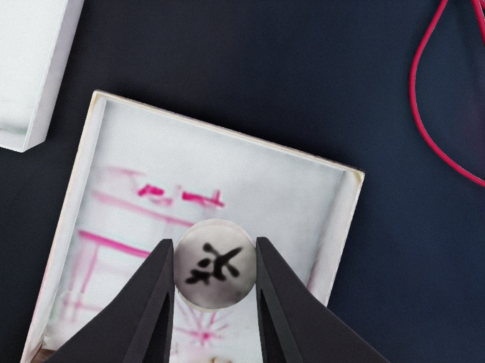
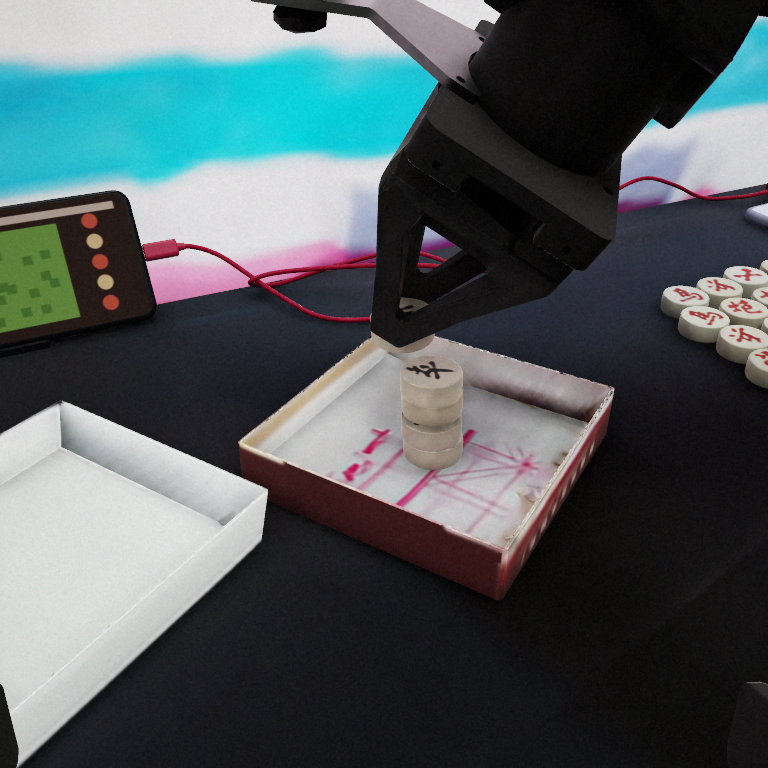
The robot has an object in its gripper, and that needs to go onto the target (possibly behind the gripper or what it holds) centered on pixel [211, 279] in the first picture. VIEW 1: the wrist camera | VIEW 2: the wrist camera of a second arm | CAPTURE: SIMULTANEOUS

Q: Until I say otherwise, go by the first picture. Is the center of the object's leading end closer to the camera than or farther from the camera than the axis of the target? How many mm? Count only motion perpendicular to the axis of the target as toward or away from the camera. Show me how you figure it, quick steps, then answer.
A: The first picture: leading end at [215, 257], target at [211, 279]
The second picture: leading end at [403, 335], target at [431, 370]
Let g be the gap along the axis, d the offset away from the first picture's camera, and s the offset to the right in the first picture
s ≈ 3.7 mm
In the first picture it looks -6.1 mm out along the axis: 0.35 g + 0.94 d - 0.04 s = -6.1
In the second picture it looks 14.2 mm out along the axis: 0.85 g + 0.05 d + 0.53 s = 14.2
Solving: g = 15.1 mm, d = -12.0 mm
Final answer: closer, 12.0 mm

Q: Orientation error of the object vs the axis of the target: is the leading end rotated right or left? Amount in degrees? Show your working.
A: Leading end at [215, 257]
10 mm back along its center line: [215, 267]
If it were straight, that would be at [219, 267]
The difference has a component of 3.7 px left
At about 3.37 px/mm, that's 3.7 / 3.37 = 1.1 mm
Its rear end leans asin(1.1 / 10) = 6° that way, so its leading end points right
Final answer: right, 6°

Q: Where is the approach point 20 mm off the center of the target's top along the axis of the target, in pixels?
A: [217, 300]

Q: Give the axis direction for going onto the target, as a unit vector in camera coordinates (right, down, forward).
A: [-0.18, -0.07, 0.98]

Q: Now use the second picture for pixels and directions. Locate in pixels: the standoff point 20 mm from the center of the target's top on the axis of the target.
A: [433, 328]

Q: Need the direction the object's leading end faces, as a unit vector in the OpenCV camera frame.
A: [0.04, 0.77, 0.63]

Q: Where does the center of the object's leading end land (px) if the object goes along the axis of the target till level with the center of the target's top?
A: [402, 366]

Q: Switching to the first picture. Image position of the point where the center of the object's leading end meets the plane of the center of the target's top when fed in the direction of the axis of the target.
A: [211, 246]

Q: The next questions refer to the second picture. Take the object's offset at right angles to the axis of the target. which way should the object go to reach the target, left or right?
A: right

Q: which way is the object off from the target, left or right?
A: left
